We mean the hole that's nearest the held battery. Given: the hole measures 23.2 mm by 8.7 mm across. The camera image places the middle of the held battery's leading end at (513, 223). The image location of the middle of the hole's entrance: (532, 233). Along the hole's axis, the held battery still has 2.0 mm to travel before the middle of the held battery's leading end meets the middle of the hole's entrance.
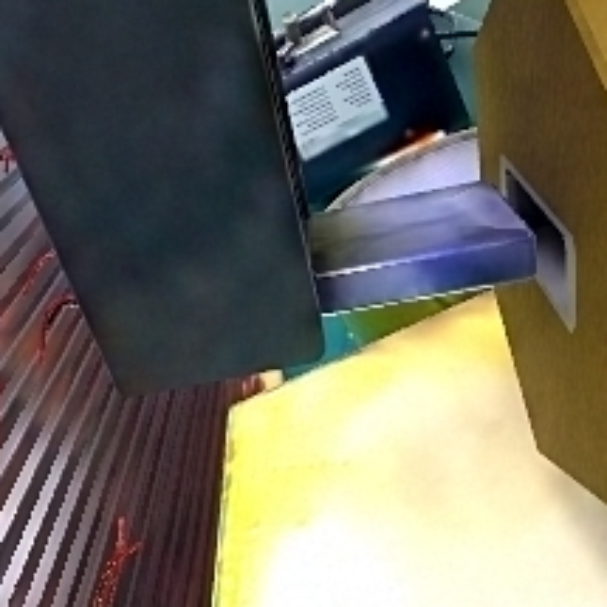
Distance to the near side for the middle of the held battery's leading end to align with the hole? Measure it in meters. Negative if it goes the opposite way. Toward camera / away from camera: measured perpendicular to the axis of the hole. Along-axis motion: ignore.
-0.0005

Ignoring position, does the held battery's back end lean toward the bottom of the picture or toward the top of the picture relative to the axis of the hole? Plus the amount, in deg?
down, 1 degree

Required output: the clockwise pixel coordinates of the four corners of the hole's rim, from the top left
(505, 165), (566, 238), (566, 317), (507, 229)

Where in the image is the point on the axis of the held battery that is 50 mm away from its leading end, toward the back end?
(95, 301)

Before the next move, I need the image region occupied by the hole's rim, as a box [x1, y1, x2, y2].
[505, 165, 566, 317]

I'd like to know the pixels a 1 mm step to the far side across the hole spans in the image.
2.2

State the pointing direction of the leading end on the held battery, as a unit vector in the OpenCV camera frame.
[0.98, -0.18, -0.13]

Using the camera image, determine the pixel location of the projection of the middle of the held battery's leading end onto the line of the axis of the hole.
(514, 236)

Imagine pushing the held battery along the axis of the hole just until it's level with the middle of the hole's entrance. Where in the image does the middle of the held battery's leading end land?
(532, 220)

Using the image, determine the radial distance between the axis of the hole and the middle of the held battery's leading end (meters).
0.0015 m
